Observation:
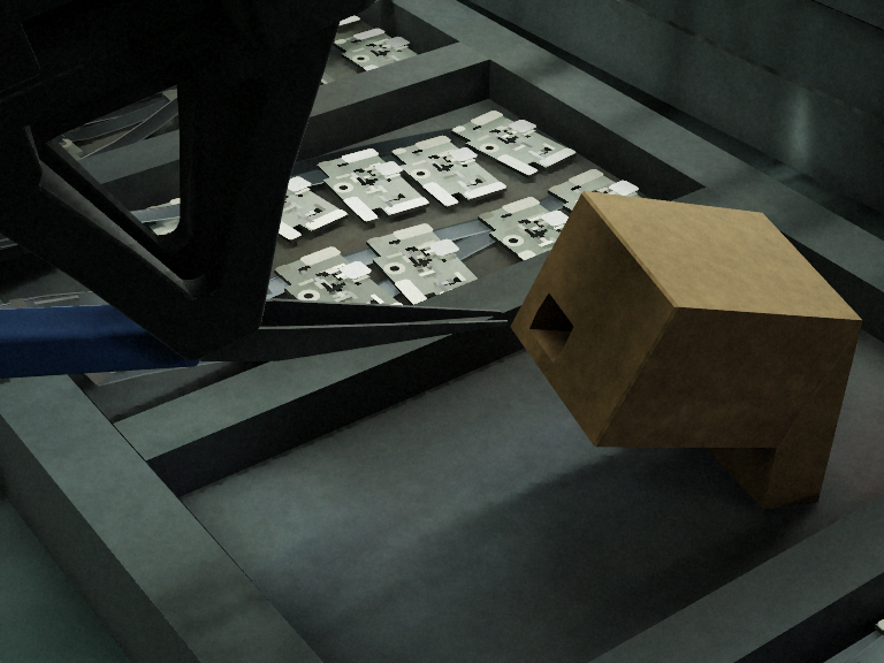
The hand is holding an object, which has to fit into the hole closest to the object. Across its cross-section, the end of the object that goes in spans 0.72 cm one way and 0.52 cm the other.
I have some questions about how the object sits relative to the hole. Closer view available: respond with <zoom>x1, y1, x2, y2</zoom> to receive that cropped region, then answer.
<zoom>300, 150, 590, 440</zoom>
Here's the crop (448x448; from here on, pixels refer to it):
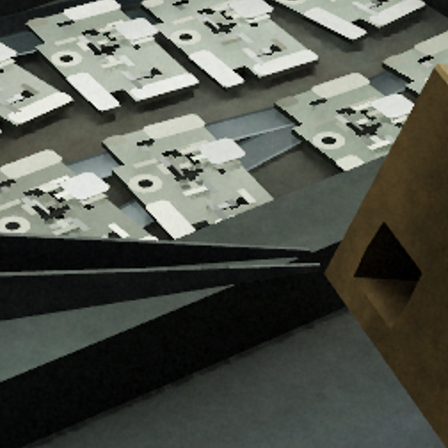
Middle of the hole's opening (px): (387, 274)
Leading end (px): (314, 259)
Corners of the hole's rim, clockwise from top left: (382, 218), (423, 274), (392, 331), (351, 275)
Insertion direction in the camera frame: [0.82, 0.04, 0.57]
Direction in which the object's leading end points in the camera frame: [0.86, -0.05, 0.51]
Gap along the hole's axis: 12.6 mm
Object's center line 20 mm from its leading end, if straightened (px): (186, 251)
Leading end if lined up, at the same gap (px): (311, 270)
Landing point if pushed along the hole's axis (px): (390, 264)

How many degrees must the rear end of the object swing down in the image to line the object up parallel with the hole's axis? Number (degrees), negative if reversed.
-5

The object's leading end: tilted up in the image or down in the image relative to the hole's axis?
Up

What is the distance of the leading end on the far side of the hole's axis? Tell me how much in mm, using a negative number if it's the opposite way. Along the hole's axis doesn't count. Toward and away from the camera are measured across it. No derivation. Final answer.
-0.6

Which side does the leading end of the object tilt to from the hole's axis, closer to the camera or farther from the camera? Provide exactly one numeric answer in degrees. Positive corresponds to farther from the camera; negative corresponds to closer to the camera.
-4
